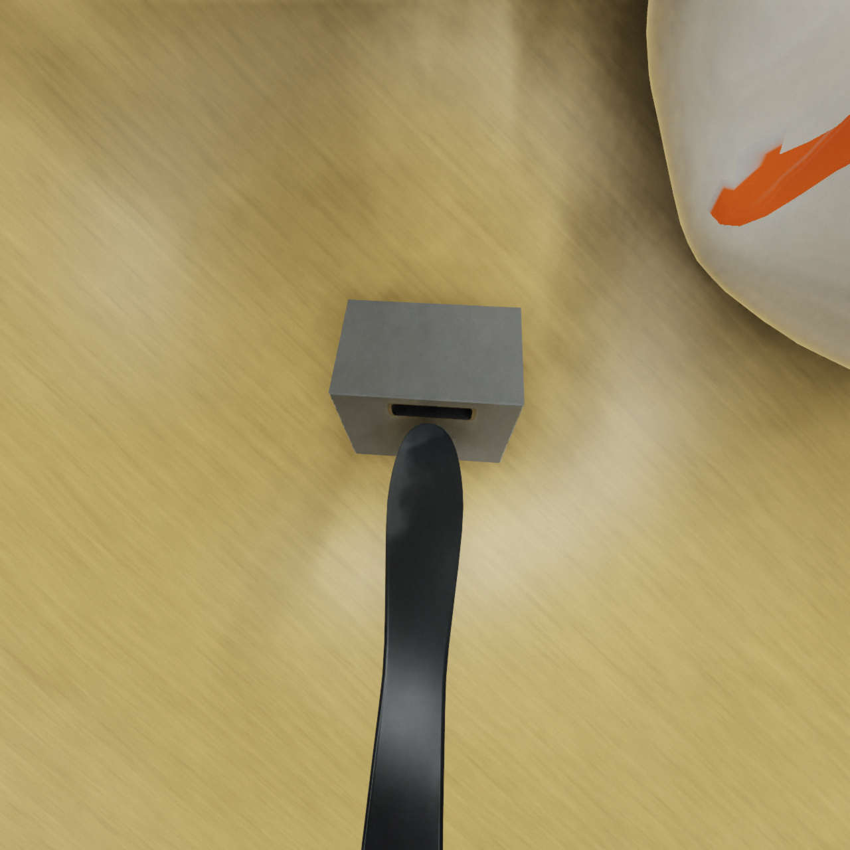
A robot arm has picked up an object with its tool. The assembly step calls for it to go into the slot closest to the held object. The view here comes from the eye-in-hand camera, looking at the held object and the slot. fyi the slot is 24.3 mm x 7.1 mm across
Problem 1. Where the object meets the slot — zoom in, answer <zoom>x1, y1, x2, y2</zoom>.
<zoom>260, 270, 650, 660</zoom>
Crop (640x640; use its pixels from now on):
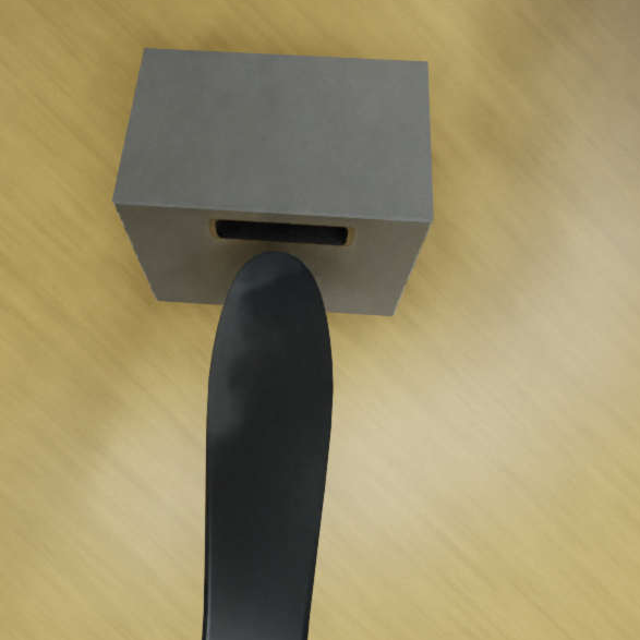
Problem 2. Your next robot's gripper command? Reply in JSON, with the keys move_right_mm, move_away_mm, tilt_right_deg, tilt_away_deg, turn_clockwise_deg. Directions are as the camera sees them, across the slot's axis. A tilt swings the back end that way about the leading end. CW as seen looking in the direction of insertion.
{"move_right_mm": 0.3, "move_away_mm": 0.5, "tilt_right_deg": -1, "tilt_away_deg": 7, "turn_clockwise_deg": -7}
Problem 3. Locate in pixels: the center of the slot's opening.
[281, 232]
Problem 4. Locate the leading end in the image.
[278, 253]
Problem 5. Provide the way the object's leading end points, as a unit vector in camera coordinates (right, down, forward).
[0.06, -0.84, 0.55]
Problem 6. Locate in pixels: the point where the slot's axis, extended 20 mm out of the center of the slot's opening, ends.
[273, 335]
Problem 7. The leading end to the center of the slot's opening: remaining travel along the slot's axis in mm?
4.5 mm
